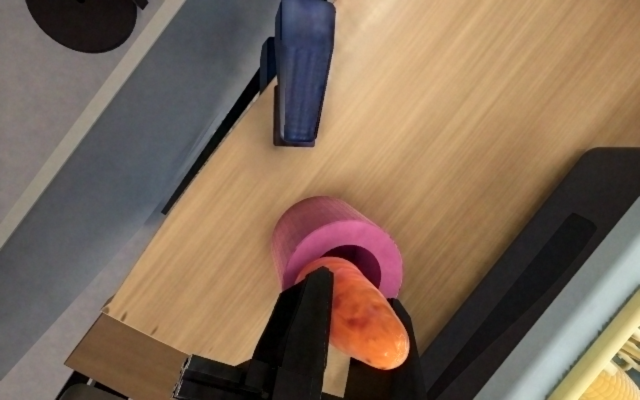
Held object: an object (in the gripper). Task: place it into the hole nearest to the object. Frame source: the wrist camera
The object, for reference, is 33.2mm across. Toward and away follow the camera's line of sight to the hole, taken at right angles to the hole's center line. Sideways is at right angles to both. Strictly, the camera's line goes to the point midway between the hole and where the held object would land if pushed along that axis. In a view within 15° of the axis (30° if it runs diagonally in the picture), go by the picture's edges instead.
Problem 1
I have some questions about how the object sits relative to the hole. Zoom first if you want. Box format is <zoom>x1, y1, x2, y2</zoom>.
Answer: <zoom>230, 170, 460, 400</zoom>
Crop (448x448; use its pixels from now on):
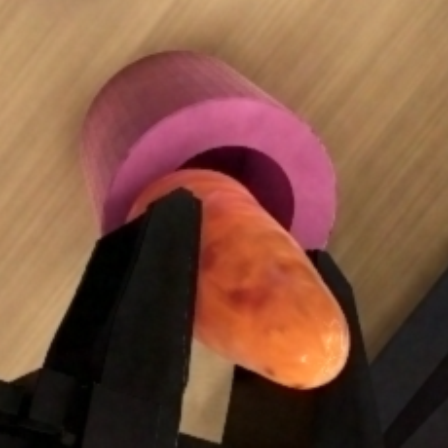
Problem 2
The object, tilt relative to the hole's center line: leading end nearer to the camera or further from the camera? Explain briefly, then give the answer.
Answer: If it were straight, the object would be seen about 32° from end-on
It's seen about 28° from end-on
Its back end leans 32 - 28 = 4° nearer to the camera, so its leading end points further from the camera
=> Further
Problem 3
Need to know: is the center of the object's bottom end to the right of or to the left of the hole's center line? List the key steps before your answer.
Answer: Leading end at (185, 234), hole at (224, 216)
Gap along the axis ≈ 2.6 mm
Pushed straight in, it lands at (182, 229)
Its miss has a component of 42.8 px to the left
Scale that way ≈ 4.21 px/mm
Offset = 42.8 / 4.21 = 10.2 mm
=> Left
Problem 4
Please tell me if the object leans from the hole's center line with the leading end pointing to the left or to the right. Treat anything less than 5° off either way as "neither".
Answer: Left
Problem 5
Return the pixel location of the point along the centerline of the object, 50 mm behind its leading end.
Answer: (298, 333)
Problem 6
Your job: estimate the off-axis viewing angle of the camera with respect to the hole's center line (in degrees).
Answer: 32°
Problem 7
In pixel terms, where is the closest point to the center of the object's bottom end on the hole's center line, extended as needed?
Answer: (228, 221)
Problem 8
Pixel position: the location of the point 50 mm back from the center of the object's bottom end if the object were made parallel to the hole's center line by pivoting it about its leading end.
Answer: (264, 385)
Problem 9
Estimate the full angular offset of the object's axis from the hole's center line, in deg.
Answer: 11°
